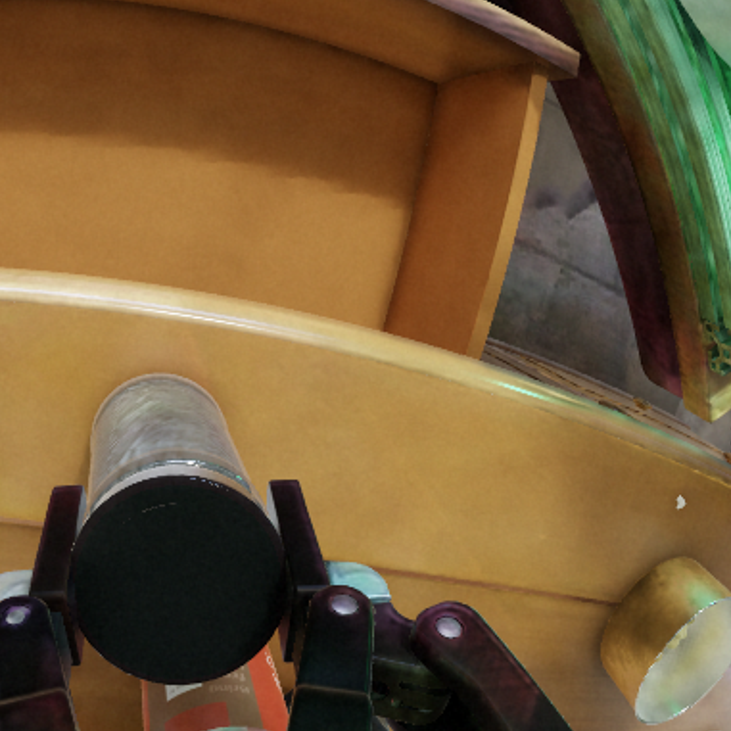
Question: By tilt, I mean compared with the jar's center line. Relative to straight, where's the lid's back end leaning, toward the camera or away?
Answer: It's leaning toward the camera.
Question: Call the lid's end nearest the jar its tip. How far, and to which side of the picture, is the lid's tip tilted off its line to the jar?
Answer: 3° to the right
